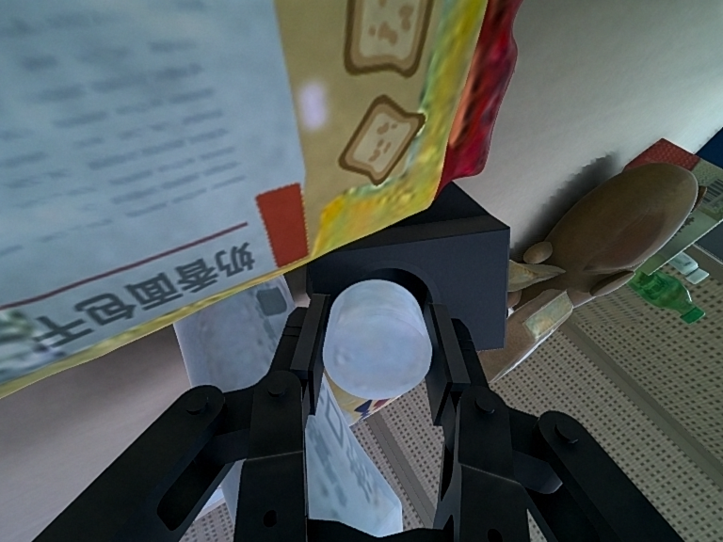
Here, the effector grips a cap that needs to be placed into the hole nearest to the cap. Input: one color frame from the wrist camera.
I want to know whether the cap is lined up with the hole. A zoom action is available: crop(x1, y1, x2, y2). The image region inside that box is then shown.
crop(260, 210, 490, 440)
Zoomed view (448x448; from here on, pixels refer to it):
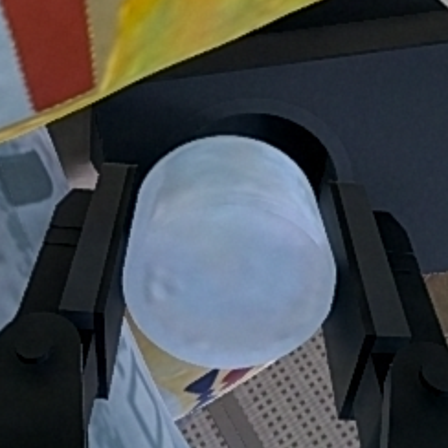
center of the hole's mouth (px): (250, 192)
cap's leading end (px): (225, 213)
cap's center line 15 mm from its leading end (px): (227, 257)
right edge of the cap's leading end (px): (315, 205)
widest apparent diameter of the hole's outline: 174 px
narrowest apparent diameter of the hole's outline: 151 px
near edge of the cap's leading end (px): (216, 133)
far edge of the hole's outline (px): (257, 264)
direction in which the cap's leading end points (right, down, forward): [0.01, -0.40, 0.92]
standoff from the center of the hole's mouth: 8.8 mm
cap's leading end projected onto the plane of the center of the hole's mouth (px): (223, 192)
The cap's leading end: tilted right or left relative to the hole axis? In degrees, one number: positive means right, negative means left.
0
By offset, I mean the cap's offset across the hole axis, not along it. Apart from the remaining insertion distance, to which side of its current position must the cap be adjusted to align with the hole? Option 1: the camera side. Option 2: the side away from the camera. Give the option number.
2
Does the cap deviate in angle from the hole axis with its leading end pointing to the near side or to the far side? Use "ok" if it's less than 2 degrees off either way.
ok
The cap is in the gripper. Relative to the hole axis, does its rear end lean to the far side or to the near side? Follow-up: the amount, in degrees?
0 degrees
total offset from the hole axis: 6.0 mm
